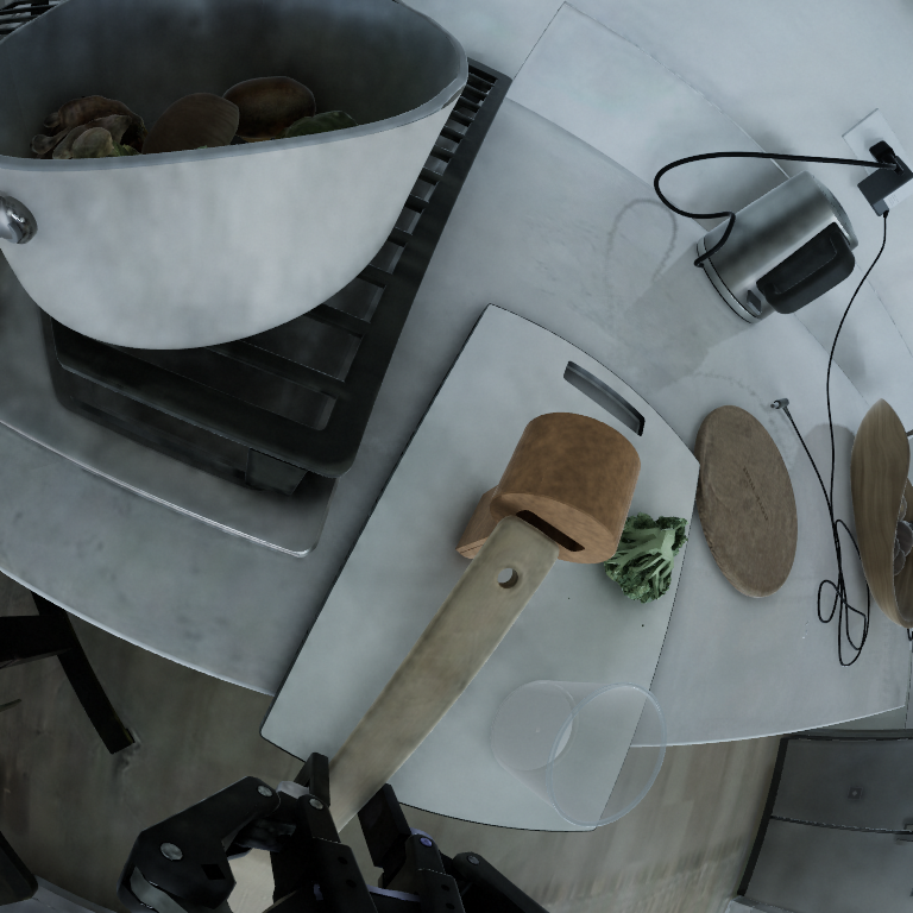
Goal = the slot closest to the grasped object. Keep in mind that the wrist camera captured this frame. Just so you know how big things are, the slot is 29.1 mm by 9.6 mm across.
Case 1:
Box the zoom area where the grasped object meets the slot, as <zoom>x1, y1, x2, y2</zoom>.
<zoom>380, 440, 720, 780</zoom>
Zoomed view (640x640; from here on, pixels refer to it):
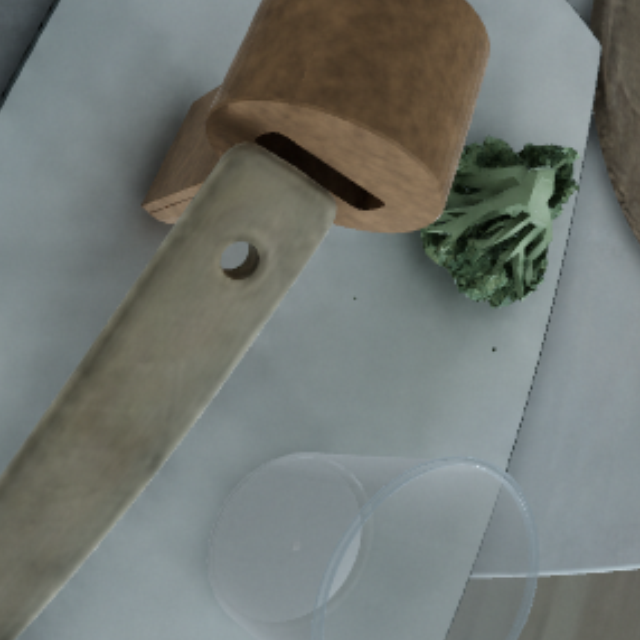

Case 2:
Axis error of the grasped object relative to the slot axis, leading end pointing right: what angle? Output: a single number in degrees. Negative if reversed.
+11

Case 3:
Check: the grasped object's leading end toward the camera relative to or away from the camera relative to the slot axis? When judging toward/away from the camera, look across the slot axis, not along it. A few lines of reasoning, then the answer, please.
Leading end at (295, 166), slot at (320, 173)
Gap along the axis ≈ 2.2 mm
Pushed straight in, it lands at (299, 156)
Its miss has a component of 6.9 px toward the camera
Scale that way ≈ 2.1 px/mm
Offset = 6.9 / 2.1 = 3.3 mm
Answer: Toward

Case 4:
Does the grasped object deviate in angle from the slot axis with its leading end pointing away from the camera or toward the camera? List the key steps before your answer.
If it were straight, the grasped object would be seen about 67° from end-on
It's seen about 89° from end-on
Its tail end leans 89 - 67 = 22° away from the camera, so its leading end points toward the camera
Answer: Toward
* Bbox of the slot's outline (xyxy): [249, 129, 390, 212]
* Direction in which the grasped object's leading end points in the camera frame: [0.56, -0.83, 0.06]
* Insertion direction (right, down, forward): [0.43, -0.78, 0.45]
